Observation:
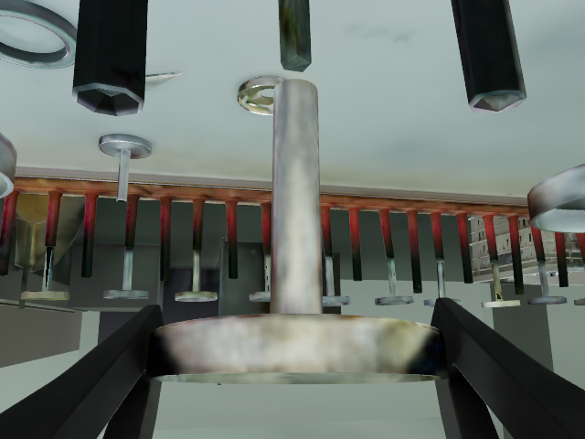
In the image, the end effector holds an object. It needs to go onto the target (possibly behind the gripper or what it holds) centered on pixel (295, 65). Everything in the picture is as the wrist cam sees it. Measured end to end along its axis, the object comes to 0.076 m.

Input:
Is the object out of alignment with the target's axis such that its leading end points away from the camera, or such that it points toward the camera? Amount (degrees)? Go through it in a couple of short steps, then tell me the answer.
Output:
If it were straight, the object would be seen about 63° from end-on
It's seen about 55° from end-on
Its rear end leans 63 - 55 = 8° toward the camera, so its leading end points away from the camera
So: Away, 8 degrees
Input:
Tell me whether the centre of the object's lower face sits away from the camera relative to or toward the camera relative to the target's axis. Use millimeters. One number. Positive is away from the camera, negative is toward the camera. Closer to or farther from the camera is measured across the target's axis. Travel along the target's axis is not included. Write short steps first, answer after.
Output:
Leading end at [295, 92], target at [295, 65]
Gap along the axis ≈ 9.5 mm
Pushed straight on, it lands at [295, 61]
Its miss has a component of 4.0 px toward the camera
Scale that way ≈ 1.86 px/mm
Offset = 4.0 / 1.86 = 2.2 mm
So: -2.2
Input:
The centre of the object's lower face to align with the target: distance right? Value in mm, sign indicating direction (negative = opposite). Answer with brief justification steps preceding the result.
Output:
Leading end at [295, 92], target at [295, 65]
Gap along the axis ≈ 9.5 mm
Pushed straight on, it lands at [295, 61]
Its miss has a component of 0.4 px left
Scale that way ≈ 3.5 px/mm
Offset = 0.4 / 3.5 = 0.1 mm
So: 0.1
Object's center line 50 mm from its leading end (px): [296, 266]
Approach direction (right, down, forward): [0.00, -0.98, 0.22]
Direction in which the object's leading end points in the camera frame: [0.00, -0.94, 0.35]
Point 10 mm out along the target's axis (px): [296, 98]
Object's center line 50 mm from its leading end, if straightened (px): [296, 271]
